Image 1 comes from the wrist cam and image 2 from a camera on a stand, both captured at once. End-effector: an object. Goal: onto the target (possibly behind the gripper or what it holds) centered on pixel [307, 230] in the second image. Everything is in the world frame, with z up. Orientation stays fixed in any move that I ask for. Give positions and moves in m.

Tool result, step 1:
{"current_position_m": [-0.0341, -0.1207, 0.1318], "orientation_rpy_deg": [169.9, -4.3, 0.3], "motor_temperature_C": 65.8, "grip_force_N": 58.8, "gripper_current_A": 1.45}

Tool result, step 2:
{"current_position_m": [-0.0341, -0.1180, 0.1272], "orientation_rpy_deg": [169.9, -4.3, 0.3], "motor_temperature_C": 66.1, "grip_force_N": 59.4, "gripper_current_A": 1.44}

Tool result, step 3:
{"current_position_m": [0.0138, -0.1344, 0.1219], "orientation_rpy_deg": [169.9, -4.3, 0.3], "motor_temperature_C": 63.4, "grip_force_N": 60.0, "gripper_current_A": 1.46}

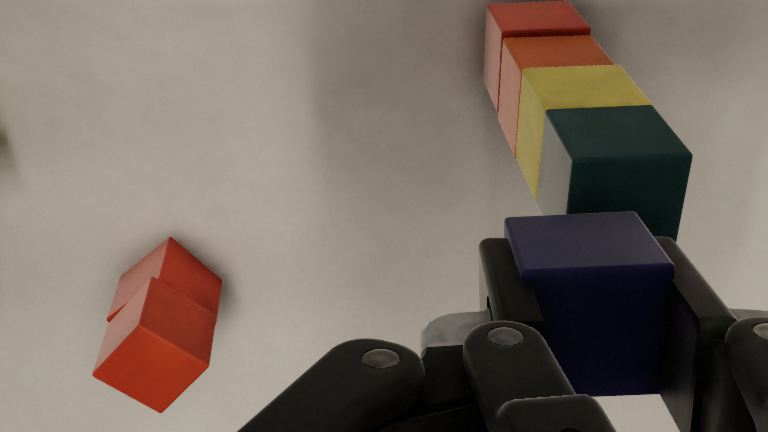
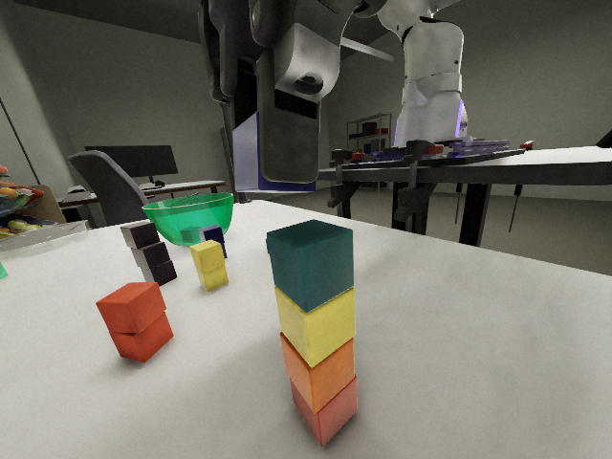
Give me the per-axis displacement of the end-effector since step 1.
[0.0479, -0.0137, -0.0099]
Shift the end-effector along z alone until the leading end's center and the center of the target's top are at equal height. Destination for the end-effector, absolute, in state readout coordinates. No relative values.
[0.0138, -0.1344, 0.1068]
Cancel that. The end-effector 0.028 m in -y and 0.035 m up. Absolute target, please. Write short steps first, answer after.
Now at [0.0138, -0.1344, 0.1219]
Move by [0.0000, -0.0280, 0.0350]
x: 0.0138 + 0.0000 = 0.0138
y: -0.1344 - 0.0280 = -0.1624
z: 0.1219 + 0.0350 = 0.1569
So: [0.0138, -0.1624, 0.1569]
